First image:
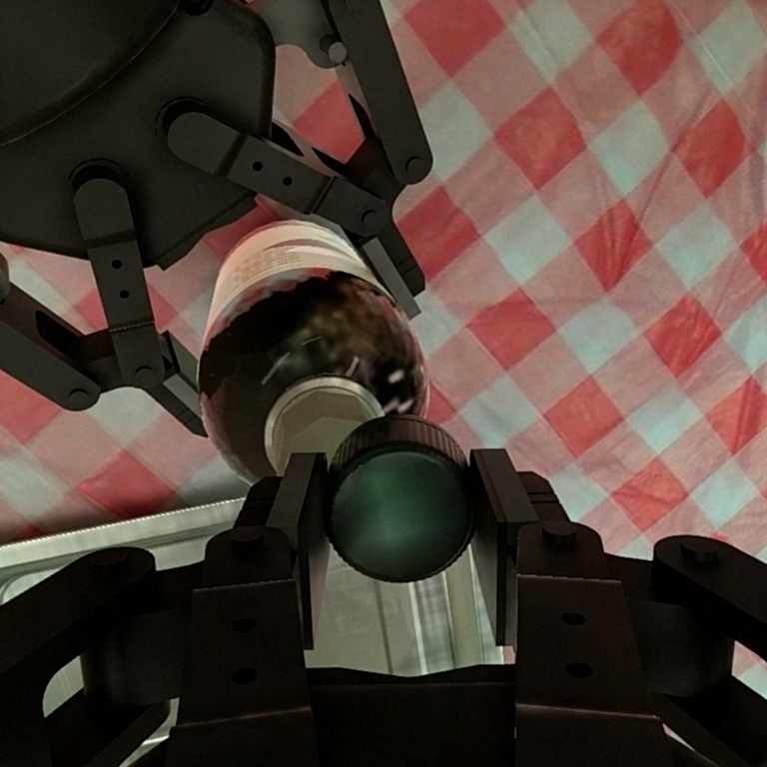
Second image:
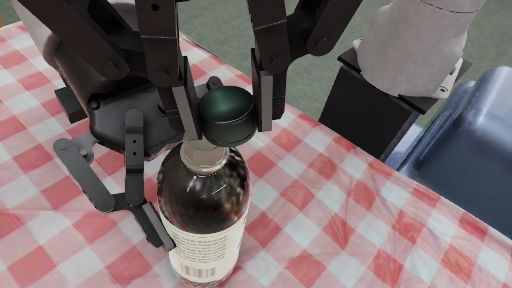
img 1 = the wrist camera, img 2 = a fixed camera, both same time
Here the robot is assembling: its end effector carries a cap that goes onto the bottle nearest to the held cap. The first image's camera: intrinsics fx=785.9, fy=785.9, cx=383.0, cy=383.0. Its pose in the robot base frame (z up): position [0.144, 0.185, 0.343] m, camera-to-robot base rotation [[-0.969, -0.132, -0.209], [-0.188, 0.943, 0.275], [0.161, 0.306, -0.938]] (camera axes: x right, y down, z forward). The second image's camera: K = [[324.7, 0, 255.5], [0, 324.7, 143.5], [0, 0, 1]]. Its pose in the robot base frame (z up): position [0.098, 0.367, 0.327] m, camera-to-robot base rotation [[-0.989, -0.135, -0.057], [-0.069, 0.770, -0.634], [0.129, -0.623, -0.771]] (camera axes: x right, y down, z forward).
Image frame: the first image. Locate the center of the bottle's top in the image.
[333, 462]
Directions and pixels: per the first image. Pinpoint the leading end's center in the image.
[399, 481]
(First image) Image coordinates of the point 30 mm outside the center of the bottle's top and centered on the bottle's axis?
[350, 529]
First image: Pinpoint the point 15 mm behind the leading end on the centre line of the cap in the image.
[400, 512]
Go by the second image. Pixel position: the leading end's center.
[229, 126]
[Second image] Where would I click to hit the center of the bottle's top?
[205, 134]
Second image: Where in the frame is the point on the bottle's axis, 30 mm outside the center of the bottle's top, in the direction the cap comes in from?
[206, 94]
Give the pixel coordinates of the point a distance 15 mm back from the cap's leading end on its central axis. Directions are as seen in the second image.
[226, 106]
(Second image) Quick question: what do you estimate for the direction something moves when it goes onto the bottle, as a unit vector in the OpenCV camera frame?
[-0.13, 0.62, 0.77]
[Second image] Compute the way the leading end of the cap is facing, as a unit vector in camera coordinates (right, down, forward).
[0.04, 0.65, 0.76]
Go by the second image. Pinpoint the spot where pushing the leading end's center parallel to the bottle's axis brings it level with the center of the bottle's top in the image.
[228, 136]
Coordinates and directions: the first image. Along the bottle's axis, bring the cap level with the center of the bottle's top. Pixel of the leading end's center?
[392, 465]
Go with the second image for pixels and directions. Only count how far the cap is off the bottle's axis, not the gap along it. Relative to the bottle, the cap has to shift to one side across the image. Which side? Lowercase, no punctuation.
left
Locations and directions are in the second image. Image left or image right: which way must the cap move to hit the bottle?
Image left
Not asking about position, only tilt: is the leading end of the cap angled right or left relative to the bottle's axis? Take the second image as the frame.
Right
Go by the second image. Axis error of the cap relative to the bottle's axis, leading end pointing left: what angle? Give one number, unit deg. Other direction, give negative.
-10
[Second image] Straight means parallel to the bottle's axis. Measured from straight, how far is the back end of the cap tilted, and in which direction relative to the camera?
2°, away from the camera
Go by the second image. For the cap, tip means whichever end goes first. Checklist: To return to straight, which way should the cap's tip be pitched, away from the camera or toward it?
The tip should be pitched 2° away from the camera.
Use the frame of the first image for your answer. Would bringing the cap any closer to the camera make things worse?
No
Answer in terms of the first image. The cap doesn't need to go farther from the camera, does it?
No, it doesn't.
